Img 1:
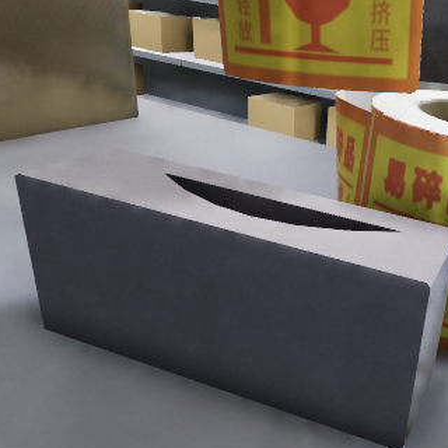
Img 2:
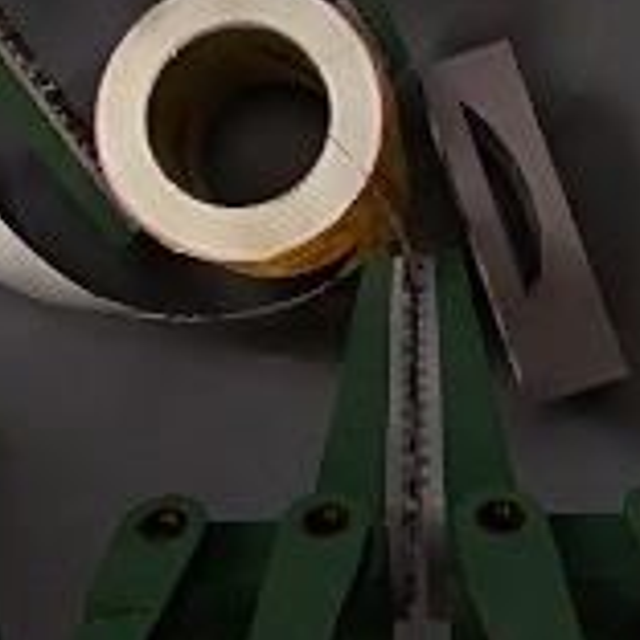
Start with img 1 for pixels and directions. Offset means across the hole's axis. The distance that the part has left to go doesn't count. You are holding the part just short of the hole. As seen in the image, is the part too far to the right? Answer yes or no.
Yes
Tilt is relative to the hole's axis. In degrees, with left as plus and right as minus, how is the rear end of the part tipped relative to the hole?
+4°
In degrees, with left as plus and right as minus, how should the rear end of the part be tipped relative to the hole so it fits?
-4°
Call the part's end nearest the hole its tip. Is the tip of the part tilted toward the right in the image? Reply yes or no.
yes
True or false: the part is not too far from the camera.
False
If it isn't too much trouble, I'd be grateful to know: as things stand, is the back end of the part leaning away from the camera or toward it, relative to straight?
Away
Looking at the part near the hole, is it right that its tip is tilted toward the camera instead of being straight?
Yes
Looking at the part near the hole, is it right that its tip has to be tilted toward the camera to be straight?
No
